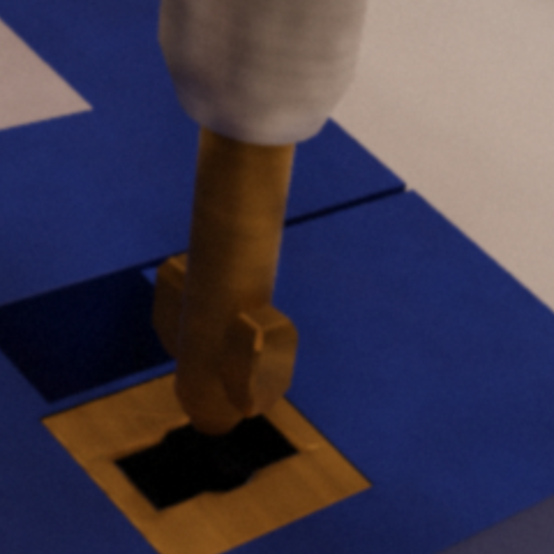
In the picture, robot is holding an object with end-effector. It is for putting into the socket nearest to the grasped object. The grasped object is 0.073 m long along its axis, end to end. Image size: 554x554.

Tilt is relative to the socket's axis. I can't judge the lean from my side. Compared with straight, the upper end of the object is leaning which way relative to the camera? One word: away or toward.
away
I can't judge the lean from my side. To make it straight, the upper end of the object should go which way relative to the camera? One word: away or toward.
toward
